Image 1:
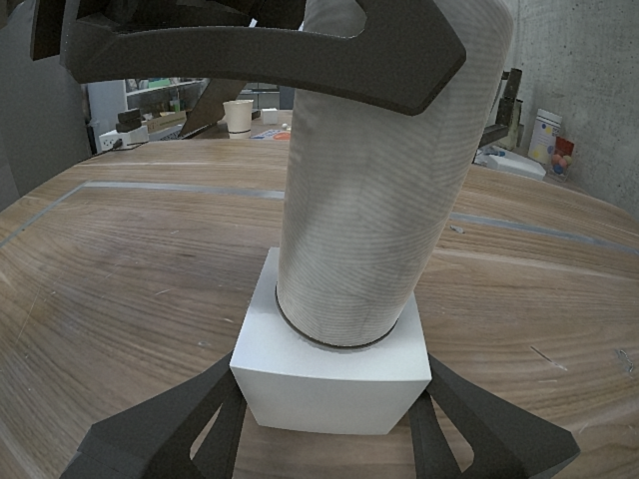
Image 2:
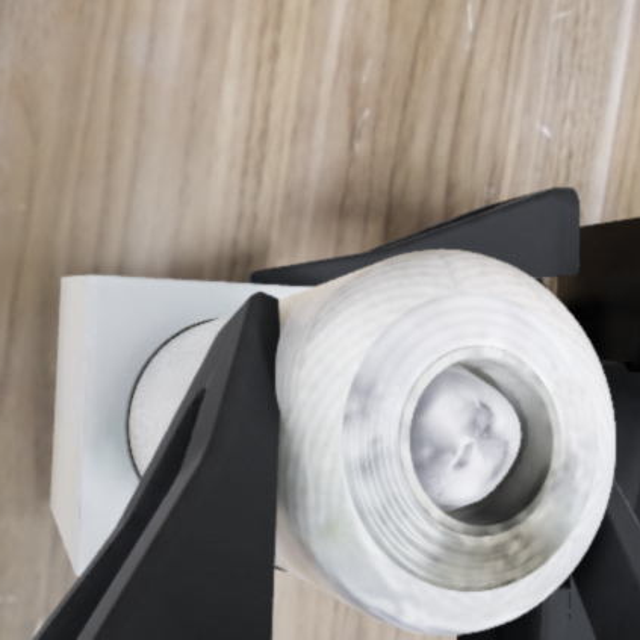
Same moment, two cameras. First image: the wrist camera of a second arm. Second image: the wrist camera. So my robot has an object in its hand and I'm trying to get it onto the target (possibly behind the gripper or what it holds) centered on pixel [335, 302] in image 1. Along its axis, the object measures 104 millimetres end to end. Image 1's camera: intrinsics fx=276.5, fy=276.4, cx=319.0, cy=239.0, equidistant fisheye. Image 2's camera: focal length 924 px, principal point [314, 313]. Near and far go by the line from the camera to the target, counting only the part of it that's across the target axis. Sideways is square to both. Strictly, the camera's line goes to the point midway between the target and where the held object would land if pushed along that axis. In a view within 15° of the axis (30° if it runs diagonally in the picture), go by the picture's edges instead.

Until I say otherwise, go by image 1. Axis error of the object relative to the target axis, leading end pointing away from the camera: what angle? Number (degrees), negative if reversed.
+1
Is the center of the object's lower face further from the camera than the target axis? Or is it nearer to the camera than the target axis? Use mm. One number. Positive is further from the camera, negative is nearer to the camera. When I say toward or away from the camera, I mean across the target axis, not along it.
+1
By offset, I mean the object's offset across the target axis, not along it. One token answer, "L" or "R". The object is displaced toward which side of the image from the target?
R
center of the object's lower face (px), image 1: [338, 295]
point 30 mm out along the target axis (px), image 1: [342, 237]
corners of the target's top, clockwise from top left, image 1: [269, 246], [405, 255], [433, 380], [227, 365]
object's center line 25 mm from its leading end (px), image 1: [354, 243]
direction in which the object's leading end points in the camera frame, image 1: [-0.15, 0.80, 0.59]
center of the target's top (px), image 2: [229, 426]
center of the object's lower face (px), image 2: [231, 423]
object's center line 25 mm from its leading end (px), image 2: [268, 426]
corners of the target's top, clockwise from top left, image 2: [88, 273], [369, 289], [355, 562], [74, 578]
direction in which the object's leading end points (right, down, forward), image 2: [-0.38, 0.09, 0.92]
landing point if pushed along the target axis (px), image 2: [227, 421]
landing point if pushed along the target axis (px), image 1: [338, 301]
